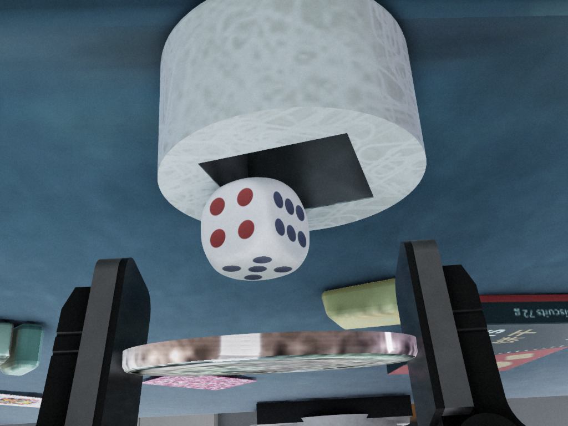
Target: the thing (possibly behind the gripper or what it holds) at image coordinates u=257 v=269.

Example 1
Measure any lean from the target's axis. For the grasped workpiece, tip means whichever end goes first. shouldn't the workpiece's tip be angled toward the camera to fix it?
no
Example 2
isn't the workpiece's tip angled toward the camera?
yes
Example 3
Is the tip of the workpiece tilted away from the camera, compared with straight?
No
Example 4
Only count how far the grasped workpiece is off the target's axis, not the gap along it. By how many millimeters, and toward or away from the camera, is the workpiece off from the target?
6.9 mm away from the camera.
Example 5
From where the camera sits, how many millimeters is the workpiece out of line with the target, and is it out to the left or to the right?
2.0 mm, to the right
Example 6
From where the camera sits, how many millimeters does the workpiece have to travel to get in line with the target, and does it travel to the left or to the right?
2.0 mm, to the left
